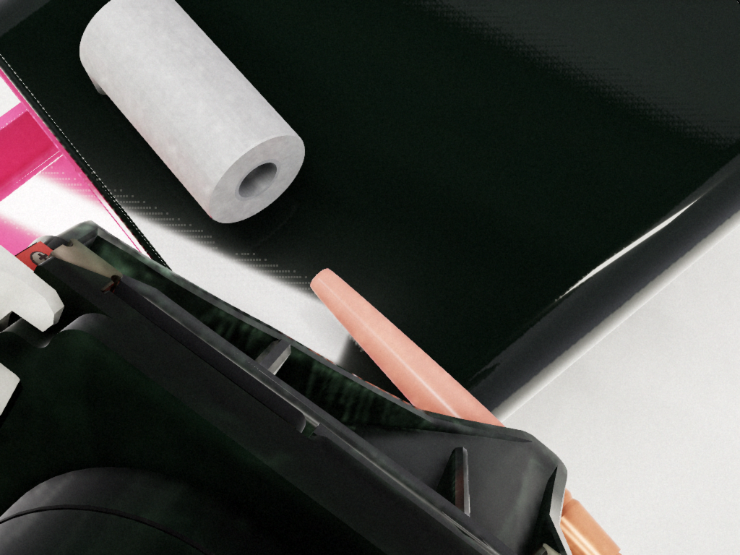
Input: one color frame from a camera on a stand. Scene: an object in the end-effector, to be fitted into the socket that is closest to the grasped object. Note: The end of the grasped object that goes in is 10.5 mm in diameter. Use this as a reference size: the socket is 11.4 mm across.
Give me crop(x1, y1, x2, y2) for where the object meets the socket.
crop(190, 140, 480, 430)
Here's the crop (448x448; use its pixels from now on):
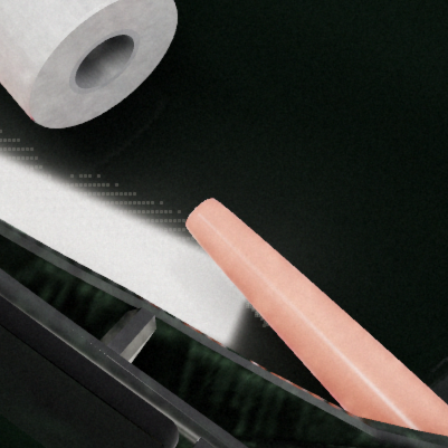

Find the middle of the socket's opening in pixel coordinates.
(104, 61)

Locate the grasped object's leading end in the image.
(196, 208)

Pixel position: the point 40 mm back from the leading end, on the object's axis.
(377, 392)

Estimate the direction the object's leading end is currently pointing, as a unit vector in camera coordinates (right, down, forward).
[-0.68, -0.68, 0.28]

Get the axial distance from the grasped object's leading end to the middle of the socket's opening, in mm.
27.7 mm

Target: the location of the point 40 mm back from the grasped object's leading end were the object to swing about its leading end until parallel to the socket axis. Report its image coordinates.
(362, 401)

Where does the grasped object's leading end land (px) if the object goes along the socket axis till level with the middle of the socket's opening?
(90, 86)

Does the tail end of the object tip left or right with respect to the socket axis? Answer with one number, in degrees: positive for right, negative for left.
3.5

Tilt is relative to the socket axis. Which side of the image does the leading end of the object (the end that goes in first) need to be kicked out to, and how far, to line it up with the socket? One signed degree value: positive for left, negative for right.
-3.5°

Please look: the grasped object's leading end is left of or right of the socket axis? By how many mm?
left, 4.3 mm

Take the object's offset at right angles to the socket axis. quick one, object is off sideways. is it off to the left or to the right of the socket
to the left

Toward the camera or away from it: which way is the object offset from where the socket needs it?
Away

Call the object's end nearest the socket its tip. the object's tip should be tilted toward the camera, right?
no

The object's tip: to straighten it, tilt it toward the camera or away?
Away, by 4.1°.

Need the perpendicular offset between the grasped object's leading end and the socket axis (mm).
5.2 mm
